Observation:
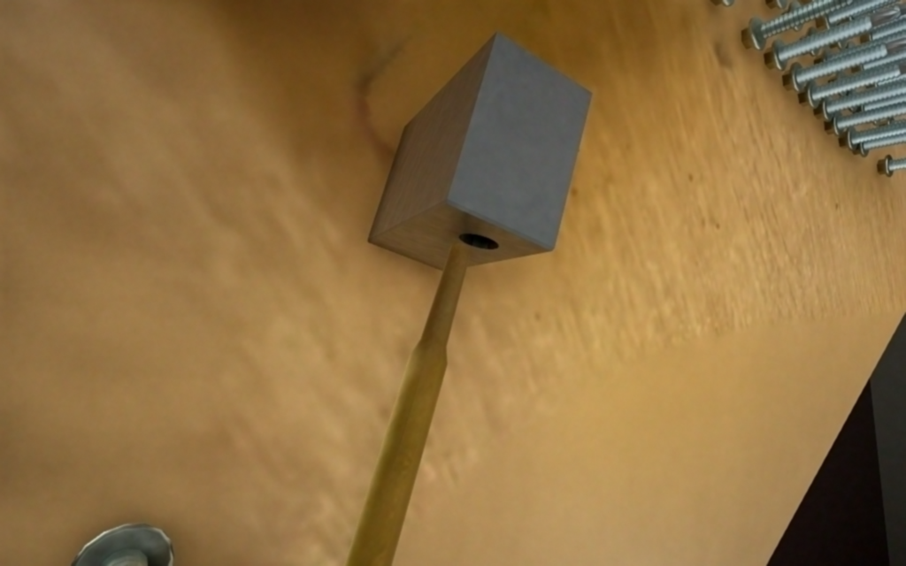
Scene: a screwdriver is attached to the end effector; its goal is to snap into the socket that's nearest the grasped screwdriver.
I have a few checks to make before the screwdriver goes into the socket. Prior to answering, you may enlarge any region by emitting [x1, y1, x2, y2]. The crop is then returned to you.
[350, 230, 570, 450]
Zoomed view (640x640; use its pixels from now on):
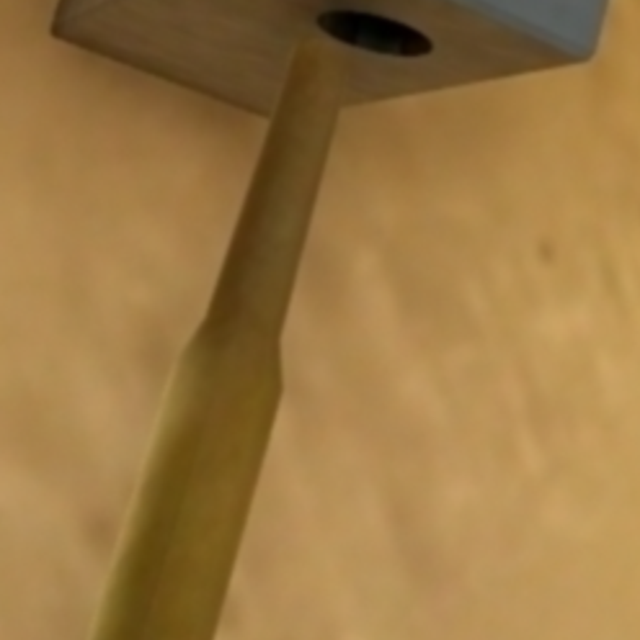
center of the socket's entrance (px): (374, 34)
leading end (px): (323, 51)
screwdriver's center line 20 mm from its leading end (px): (226, 383)
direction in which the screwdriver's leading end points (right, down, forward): [0.27, -0.92, 0.27]
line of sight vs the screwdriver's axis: 69.8°
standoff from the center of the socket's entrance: 1.8 mm
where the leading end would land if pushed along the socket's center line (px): (332, 22)
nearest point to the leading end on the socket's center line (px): (366, 62)
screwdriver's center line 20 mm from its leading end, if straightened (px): (227, 386)
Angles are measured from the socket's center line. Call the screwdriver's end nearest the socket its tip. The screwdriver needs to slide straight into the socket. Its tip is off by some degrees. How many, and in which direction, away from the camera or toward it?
4.9 degrees, away from the camera.
